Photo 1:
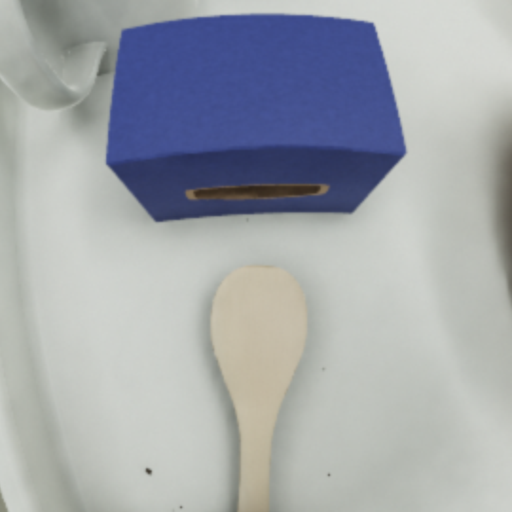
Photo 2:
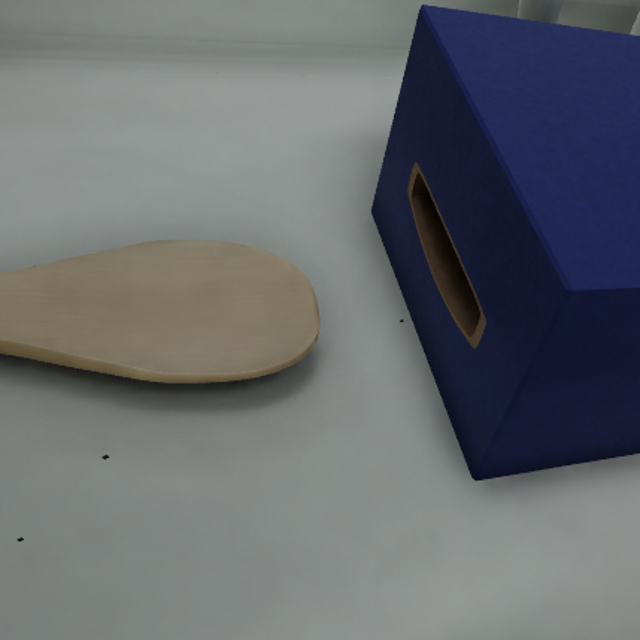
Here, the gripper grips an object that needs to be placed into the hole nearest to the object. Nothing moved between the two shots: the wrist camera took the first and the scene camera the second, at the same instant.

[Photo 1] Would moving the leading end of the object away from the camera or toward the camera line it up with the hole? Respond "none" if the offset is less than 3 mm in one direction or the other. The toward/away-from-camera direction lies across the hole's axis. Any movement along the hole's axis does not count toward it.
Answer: toward

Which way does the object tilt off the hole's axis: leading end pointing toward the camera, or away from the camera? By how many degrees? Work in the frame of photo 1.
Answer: toward, 2°

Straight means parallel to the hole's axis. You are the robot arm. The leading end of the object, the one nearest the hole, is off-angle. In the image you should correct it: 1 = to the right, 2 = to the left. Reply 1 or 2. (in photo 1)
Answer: 2

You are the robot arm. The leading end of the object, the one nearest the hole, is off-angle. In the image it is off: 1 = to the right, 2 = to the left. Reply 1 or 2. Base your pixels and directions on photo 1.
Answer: 1

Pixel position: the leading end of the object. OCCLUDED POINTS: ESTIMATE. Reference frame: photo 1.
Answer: (261, 265)

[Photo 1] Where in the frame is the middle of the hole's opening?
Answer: (257, 192)

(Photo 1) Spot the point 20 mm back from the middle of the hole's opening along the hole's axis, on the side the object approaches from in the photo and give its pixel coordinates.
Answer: (261, 258)

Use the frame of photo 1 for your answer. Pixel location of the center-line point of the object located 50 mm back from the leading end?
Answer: (256, 424)

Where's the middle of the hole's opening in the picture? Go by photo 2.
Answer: (441, 256)

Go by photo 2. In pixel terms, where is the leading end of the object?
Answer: (318, 309)

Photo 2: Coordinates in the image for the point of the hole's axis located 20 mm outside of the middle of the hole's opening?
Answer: (325, 258)

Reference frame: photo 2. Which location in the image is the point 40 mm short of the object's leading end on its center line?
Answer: (45, 312)

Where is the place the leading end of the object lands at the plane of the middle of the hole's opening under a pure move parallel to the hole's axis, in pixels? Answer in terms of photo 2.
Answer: (426, 304)

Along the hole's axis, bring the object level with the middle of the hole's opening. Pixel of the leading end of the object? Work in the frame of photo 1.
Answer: (257, 205)

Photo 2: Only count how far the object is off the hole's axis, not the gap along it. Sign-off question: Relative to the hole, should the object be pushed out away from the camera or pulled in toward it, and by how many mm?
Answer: In toward the camera, 8.2 mm

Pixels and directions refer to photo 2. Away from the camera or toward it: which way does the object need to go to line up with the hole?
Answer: toward
